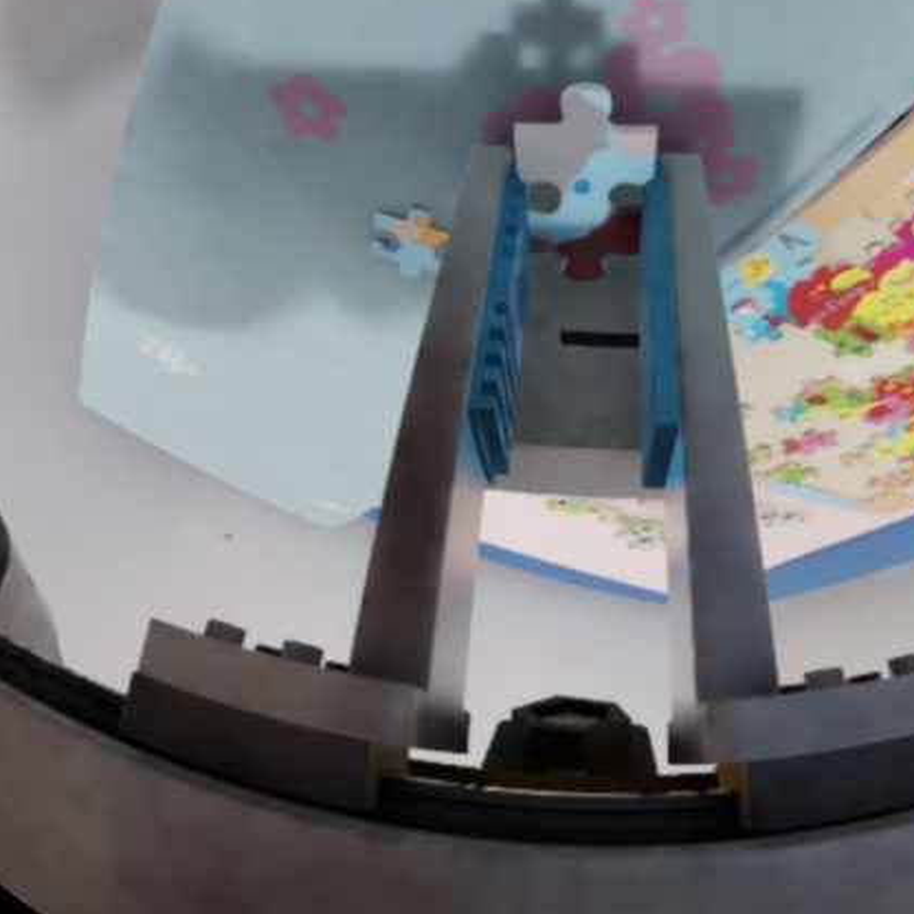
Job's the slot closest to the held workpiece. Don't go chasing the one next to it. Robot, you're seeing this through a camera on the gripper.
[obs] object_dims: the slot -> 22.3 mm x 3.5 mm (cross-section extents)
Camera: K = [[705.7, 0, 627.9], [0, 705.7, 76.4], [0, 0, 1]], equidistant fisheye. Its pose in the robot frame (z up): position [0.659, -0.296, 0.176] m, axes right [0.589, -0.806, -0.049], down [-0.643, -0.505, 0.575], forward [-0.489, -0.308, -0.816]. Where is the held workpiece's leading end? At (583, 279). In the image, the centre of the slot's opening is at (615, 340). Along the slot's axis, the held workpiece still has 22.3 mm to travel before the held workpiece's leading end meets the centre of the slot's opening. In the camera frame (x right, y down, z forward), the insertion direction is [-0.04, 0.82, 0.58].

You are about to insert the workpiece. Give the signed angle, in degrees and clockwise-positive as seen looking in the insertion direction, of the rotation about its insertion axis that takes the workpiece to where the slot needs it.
+3°
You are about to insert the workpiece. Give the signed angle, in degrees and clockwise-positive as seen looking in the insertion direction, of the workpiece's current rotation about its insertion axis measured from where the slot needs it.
-3°
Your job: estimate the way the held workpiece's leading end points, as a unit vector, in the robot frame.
[-0.84, -0.55, 0.02]
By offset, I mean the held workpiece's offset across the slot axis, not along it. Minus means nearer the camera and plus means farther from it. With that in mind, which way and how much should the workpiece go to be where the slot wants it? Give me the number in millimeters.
+2 mm
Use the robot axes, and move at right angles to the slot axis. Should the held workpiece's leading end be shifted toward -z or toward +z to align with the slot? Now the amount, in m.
-z, 0.002 m
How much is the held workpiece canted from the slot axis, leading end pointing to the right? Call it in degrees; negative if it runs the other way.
-1
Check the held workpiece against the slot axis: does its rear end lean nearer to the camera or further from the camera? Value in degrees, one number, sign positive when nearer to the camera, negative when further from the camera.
-1
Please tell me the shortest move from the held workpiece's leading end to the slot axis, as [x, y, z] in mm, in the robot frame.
[3.4, -5.0, -2.0]
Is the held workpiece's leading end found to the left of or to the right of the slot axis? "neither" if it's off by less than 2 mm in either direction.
left
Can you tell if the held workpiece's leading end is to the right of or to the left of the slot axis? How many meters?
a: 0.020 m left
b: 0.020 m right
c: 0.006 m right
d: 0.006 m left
d
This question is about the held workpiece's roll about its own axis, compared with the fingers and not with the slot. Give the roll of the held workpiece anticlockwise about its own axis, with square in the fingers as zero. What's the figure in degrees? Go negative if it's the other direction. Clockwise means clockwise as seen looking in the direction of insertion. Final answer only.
2
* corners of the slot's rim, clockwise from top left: (560, 330), (669, 335), (670, 349), (559, 344)
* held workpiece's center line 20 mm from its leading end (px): (584, 199)
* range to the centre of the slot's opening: 14.6 cm
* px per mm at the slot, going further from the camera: 4.0
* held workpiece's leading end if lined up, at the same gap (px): (618, 272)
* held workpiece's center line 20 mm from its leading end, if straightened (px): (583, 200)
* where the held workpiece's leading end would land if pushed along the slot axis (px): (584, 346)
